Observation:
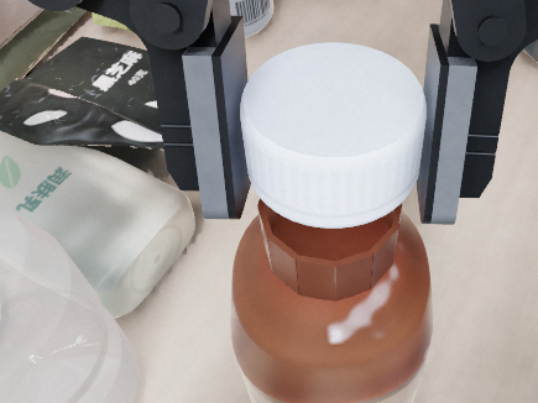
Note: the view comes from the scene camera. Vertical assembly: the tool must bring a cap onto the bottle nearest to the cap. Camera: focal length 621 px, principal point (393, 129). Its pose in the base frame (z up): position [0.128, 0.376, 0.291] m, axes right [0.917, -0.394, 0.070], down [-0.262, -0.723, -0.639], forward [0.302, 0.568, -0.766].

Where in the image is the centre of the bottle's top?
(331, 201)
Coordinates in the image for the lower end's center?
(334, 164)
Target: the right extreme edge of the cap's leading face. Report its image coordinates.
(418, 163)
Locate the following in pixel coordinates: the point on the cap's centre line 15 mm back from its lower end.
(334, 115)
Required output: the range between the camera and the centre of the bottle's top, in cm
14.4 cm
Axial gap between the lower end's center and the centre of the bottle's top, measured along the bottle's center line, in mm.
5.8 mm
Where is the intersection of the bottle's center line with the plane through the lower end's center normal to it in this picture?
(331, 186)
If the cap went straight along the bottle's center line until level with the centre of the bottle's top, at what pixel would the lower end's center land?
(334, 179)
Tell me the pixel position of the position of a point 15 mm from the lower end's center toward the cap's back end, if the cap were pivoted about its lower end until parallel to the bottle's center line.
(334, 121)
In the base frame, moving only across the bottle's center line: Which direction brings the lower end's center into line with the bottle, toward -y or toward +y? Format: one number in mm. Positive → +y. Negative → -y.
-5.5
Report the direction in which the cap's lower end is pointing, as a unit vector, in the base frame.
[-0.04, -0.12, -0.99]
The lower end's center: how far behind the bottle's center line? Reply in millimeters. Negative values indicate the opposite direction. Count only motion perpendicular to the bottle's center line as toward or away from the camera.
6.1
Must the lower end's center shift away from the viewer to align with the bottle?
No
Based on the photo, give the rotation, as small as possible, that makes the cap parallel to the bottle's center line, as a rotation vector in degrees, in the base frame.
[7, -3, 0]
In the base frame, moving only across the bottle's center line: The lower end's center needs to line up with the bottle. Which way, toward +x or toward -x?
-x
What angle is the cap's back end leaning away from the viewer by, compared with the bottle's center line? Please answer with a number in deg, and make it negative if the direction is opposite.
7
